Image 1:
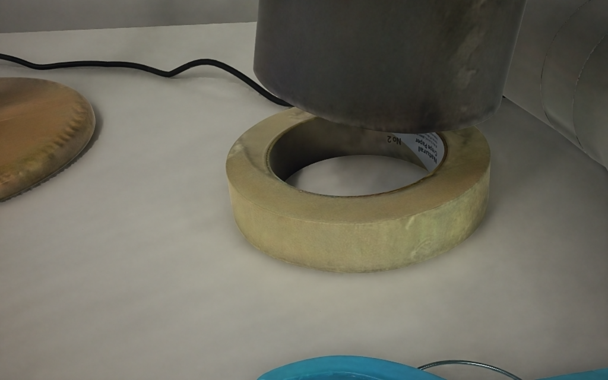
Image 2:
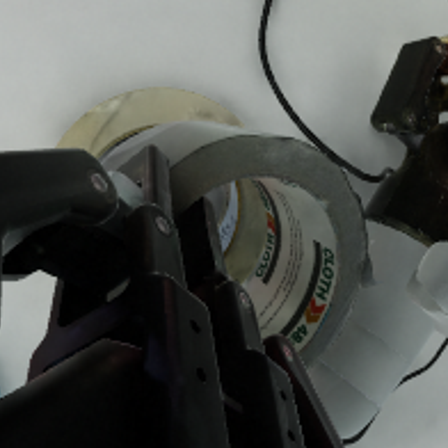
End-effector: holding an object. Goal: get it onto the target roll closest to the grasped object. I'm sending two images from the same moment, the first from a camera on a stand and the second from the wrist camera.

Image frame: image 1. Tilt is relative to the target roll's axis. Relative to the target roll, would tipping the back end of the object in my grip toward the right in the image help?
No
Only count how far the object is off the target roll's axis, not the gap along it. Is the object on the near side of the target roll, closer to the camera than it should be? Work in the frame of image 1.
Yes
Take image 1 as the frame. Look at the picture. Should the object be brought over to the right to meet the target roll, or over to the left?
left
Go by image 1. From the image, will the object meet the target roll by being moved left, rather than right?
Yes
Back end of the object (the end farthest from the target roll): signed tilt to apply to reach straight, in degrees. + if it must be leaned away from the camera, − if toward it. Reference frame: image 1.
-2°
